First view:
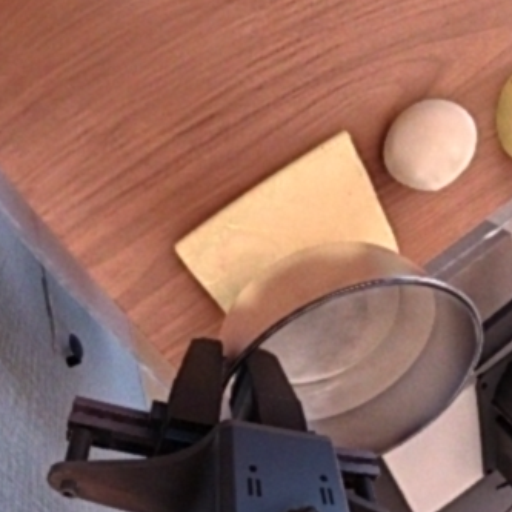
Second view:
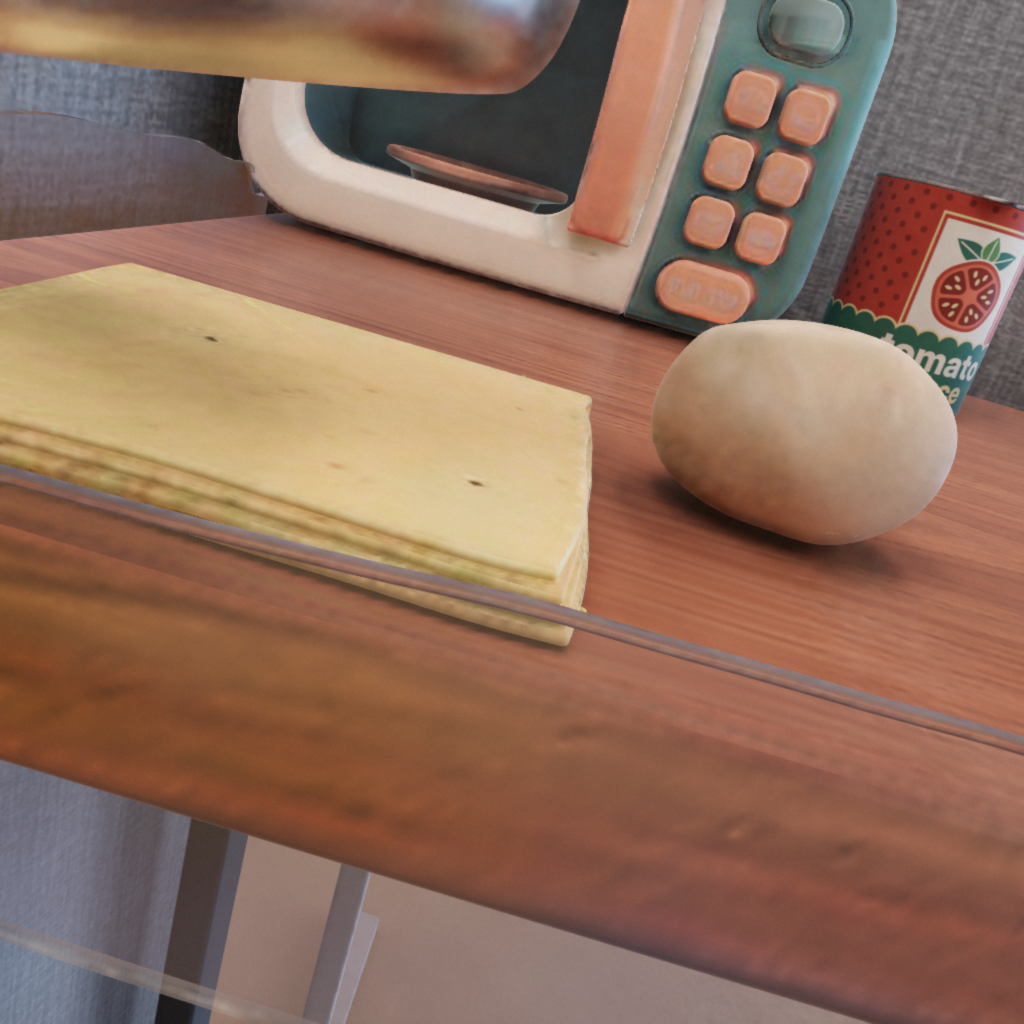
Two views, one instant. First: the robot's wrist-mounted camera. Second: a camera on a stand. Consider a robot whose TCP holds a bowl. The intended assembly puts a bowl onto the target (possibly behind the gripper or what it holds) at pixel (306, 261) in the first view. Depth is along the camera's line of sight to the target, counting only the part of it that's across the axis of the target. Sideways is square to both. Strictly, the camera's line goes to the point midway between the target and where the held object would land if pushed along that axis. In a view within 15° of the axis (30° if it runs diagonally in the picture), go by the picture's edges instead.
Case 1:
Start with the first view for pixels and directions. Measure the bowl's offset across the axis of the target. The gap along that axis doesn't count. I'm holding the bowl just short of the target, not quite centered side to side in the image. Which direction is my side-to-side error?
Leftward.
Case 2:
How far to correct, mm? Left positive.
-16.1 mm
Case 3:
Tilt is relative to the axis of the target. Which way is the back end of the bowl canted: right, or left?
It's canted left.
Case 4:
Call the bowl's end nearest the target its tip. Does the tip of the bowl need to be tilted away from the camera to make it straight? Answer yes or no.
yes
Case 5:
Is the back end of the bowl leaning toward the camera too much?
No
